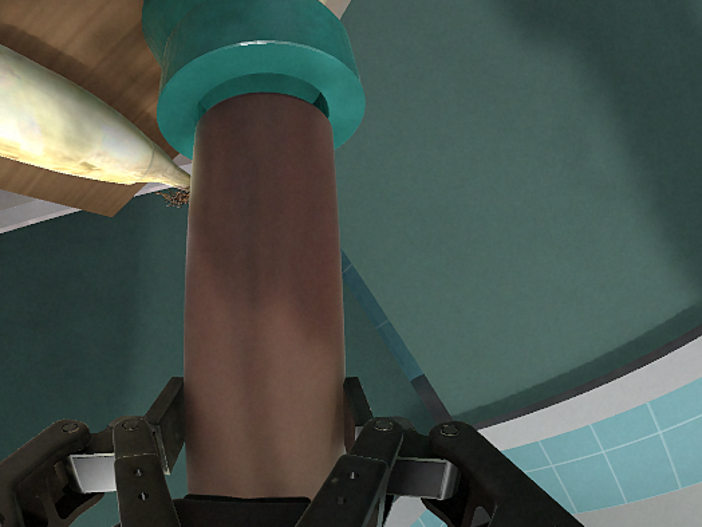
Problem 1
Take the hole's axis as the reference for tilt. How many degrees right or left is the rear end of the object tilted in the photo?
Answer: 4° left.

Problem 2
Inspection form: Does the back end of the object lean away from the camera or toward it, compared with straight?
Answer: The back end leans 5° away from the camera.

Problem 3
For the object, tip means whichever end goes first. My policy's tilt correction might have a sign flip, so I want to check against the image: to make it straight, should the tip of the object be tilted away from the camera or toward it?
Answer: The tip should be tilted away from the camera.

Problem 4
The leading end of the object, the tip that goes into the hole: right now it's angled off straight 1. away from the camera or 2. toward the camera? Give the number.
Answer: 2
